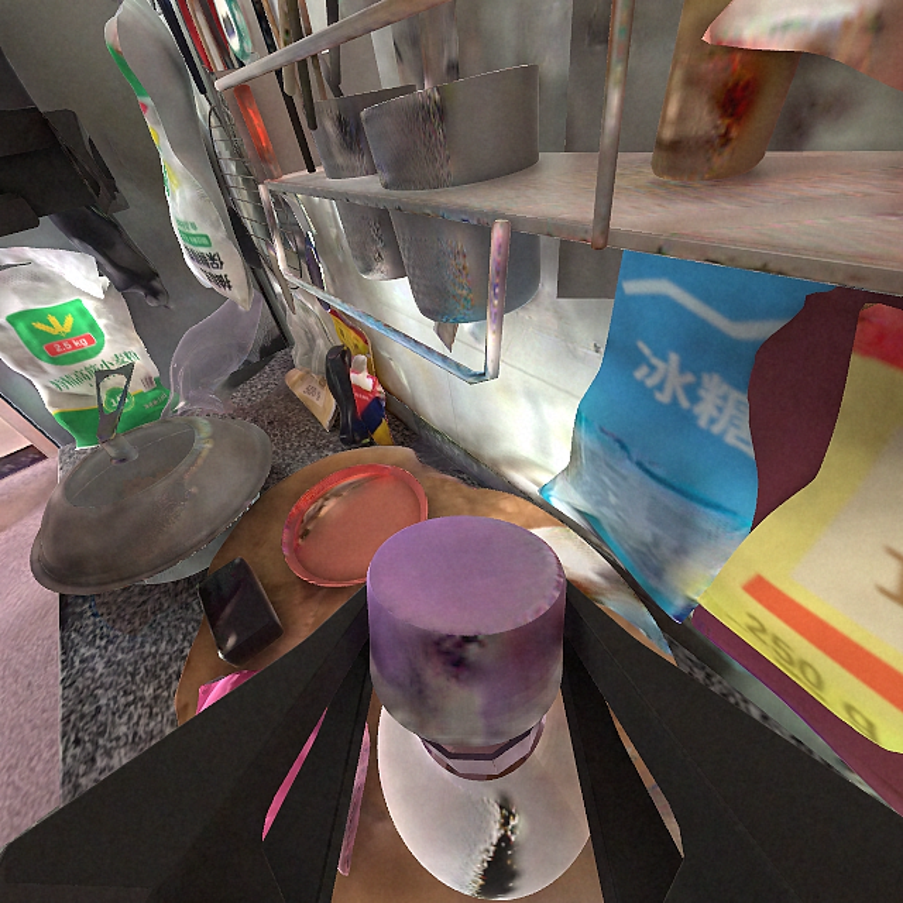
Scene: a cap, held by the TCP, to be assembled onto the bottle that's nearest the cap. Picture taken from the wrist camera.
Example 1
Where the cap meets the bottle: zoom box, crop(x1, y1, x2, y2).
crop(310, 520, 610, 820)
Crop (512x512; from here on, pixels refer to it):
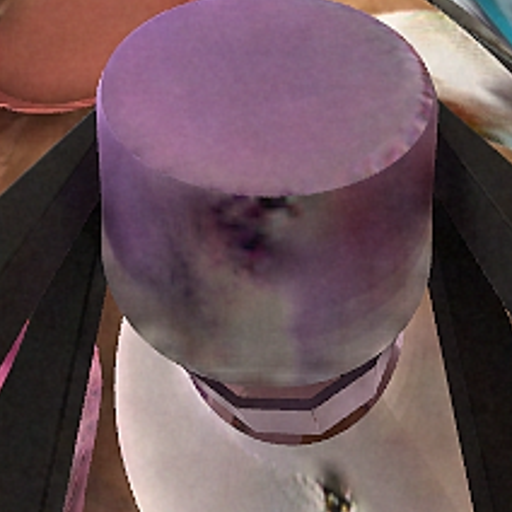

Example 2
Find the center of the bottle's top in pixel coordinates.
(274, 253)

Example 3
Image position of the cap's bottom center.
(265, 222)

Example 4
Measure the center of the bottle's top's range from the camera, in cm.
12.8 cm

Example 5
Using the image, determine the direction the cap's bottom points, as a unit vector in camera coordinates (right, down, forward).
[0.01, 0.94, 0.33]

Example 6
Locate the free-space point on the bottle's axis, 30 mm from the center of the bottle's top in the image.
(253, 182)

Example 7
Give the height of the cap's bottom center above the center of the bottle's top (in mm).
14.8 mm

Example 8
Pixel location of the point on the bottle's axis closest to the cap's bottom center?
(265, 222)

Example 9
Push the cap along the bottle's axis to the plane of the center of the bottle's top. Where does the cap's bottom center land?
(274, 253)

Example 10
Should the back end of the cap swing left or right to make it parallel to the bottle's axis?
left

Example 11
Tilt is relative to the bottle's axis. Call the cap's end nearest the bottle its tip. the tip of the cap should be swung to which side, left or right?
right

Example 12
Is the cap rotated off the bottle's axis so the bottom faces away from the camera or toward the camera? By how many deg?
toward, 22 degrees

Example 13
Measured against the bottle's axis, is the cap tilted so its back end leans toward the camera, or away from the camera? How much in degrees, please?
away, 22 degrees

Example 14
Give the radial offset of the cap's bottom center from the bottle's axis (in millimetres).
0.1 mm
